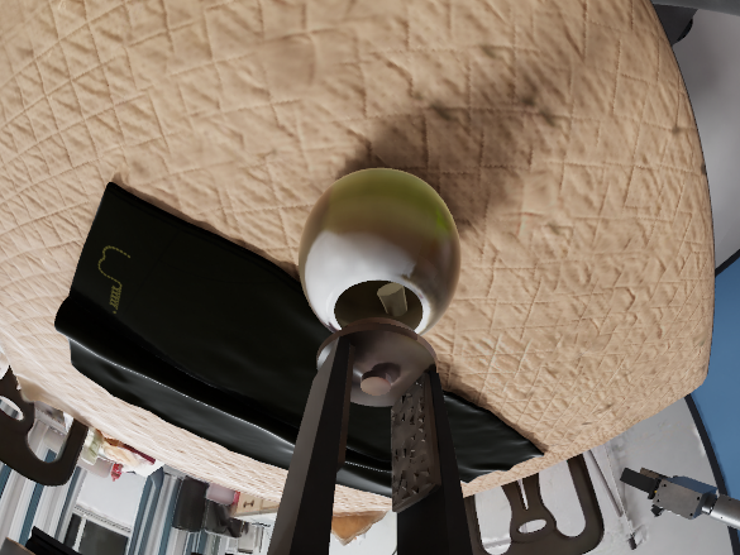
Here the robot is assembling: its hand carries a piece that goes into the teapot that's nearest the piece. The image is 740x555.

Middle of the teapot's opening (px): [378, 314]
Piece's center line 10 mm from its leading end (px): [376, 370]
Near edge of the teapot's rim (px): [379, 279]
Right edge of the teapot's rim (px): [423, 315]
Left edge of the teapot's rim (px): [333, 312]
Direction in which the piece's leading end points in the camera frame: [0.07, -0.62, 0.78]
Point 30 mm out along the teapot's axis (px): [376, 369]
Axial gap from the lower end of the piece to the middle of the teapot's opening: 23 mm
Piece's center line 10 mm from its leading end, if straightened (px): [377, 372]
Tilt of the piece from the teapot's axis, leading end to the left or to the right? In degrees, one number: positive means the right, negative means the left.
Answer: 1.4
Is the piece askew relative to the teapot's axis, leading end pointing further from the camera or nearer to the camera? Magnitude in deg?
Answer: 4.9 degrees further
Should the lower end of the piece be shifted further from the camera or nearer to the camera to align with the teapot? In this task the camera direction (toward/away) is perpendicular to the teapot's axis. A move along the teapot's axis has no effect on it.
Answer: Further
